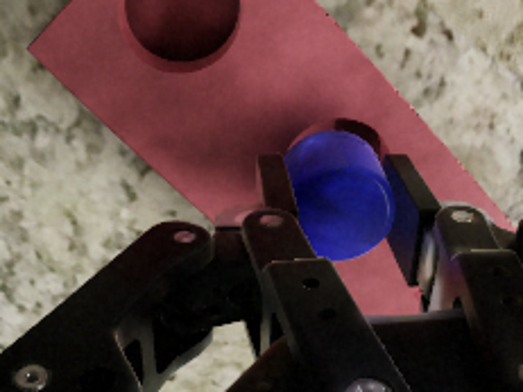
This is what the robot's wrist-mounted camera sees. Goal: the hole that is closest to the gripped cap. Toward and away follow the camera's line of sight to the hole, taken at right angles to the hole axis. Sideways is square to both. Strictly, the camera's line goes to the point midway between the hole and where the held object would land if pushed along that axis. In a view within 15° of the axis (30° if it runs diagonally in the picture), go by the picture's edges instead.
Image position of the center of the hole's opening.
(337, 171)
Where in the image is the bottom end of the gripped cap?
(328, 177)
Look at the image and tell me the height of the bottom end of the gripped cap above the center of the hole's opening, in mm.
8.0
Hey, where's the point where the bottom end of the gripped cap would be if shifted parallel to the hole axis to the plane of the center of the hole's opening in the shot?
(324, 166)
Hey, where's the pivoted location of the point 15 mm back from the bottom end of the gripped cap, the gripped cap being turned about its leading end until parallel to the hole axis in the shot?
(337, 199)
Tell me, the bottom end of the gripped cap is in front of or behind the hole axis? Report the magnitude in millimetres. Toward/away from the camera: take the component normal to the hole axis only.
3.5 mm in front
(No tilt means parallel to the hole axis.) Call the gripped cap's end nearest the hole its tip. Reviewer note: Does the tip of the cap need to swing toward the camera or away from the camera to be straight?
The tip needs to swing 4° away from the camera.
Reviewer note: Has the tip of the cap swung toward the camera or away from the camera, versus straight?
The tip has swung 4° toward the camera.
